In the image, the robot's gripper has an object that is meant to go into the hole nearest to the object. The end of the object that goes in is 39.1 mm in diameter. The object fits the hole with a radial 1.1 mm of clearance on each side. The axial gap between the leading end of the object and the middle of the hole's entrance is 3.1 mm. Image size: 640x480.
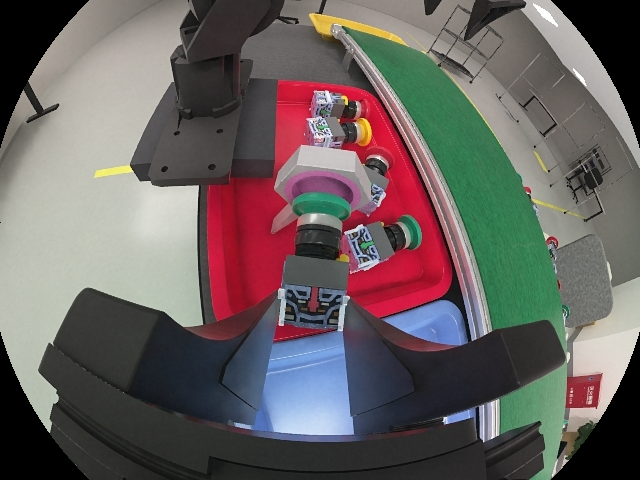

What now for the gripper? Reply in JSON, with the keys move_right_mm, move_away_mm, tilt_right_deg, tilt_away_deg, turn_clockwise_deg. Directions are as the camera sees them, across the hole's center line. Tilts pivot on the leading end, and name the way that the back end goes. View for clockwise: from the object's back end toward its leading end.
{"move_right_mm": -0.5, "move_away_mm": -3.3, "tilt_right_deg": -1, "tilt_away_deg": -8, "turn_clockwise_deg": 0}
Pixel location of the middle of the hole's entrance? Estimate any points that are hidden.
(322, 195)
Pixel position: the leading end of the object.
(322, 202)
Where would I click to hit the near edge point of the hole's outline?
(324, 176)
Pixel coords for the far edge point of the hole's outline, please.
(320, 210)
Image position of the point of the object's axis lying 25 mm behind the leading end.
(318, 237)
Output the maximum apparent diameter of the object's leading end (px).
53
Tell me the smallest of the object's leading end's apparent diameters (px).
22
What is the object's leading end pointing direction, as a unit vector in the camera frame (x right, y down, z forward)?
[0.10, -0.96, 0.25]
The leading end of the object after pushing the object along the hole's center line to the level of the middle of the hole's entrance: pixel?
(322, 198)
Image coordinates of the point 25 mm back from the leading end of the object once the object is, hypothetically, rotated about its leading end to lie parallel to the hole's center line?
(318, 235)
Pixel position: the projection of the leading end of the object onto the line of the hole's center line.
(321, 199)
